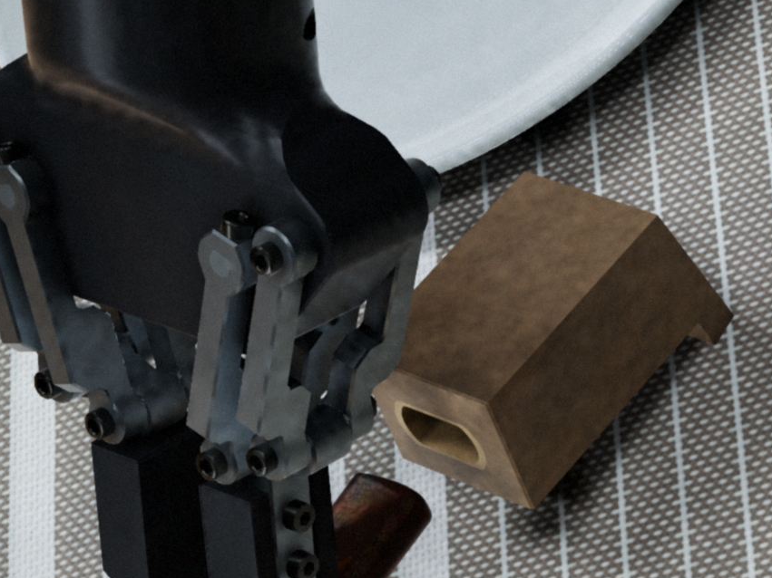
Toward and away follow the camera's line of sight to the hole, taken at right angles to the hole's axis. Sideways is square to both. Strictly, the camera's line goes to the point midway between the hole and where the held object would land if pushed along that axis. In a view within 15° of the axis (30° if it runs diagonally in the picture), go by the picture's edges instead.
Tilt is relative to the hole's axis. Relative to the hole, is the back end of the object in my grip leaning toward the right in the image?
Yes
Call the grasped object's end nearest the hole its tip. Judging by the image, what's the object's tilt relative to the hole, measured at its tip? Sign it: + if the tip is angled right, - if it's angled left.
-5.2°
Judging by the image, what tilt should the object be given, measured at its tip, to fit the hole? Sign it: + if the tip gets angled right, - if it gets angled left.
5.2°
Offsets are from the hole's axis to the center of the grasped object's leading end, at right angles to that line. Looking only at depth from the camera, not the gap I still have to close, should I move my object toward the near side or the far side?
Toward the near side.
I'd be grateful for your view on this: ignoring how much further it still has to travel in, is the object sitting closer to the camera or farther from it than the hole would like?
farther
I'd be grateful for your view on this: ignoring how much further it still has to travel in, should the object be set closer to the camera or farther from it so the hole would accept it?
closer
